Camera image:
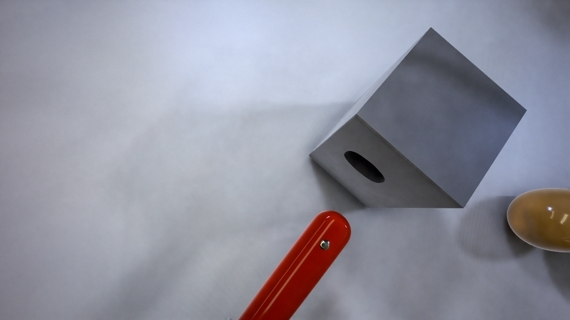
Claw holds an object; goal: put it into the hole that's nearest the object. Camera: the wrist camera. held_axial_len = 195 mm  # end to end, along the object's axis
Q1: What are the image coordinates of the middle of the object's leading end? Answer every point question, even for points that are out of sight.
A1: [341, 215]
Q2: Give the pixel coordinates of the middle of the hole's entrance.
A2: [363, 167]
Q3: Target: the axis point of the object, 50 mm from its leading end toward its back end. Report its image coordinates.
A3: [274, 303]
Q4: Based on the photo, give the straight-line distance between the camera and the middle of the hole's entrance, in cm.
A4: 14.3 cm
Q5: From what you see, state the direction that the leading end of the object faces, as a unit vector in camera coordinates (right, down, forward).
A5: [0.64, -0.73, 0.22]
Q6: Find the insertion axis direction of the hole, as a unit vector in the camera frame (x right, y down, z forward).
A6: [0.65, -0.73, 0.22]
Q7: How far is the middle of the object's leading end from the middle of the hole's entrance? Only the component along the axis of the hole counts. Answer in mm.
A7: 28.7 mm
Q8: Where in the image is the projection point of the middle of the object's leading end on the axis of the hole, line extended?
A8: [330, 208]
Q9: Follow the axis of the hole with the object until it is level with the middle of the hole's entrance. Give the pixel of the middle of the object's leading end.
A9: [375, 172]
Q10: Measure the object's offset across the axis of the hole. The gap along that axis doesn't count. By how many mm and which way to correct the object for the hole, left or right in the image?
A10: 6.2 mm left
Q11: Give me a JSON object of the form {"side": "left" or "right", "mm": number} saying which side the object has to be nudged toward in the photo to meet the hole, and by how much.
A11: {"side": "left", "mm": 6.2}
